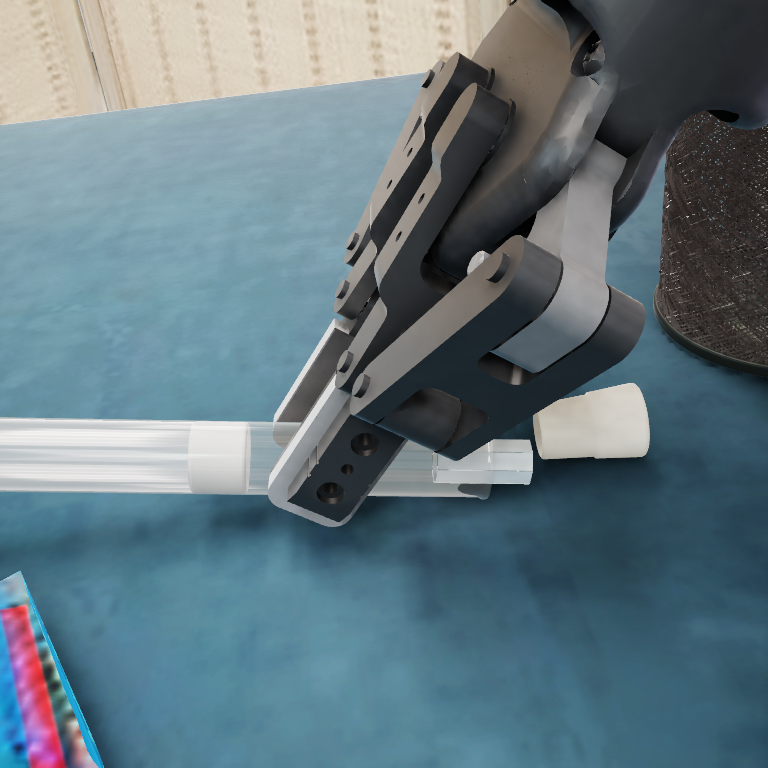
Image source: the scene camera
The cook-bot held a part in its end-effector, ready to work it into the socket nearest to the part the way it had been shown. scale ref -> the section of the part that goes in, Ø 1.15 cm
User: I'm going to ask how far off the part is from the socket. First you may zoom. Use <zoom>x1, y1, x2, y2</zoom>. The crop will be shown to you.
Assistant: <zoom>400, 340, 640, 580</zoom>
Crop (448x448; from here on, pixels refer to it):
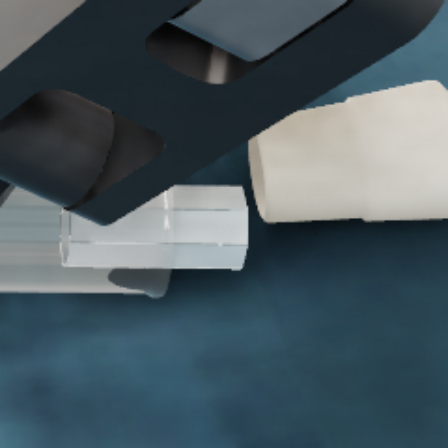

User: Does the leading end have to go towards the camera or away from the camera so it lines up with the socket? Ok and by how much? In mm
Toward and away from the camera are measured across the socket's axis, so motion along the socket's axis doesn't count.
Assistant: Away, 2 mm

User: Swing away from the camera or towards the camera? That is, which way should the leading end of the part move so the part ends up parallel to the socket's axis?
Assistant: Towards

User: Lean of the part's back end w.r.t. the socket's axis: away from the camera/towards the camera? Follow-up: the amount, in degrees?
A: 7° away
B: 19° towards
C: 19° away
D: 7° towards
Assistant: D

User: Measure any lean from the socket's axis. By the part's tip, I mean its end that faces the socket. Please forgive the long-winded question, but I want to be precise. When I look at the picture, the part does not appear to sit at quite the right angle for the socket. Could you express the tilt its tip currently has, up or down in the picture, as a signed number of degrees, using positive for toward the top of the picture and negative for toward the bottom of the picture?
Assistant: -8°

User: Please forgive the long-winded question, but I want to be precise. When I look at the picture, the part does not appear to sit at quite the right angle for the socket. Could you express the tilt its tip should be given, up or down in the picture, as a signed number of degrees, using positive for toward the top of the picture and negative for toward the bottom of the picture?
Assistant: +8°
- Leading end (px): [238, 227]
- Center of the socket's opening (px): [256, 171]
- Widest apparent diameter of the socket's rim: 91 px
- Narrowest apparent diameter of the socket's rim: 13 px
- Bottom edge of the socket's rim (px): [263, 217]
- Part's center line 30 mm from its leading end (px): [24, 224]
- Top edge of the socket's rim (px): [250, 126]
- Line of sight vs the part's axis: 77°
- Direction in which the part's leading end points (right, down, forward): [1.00, 0.02, 0.08]
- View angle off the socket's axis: 82°
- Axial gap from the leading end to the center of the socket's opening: 4 mm
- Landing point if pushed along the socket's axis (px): [266, 224]
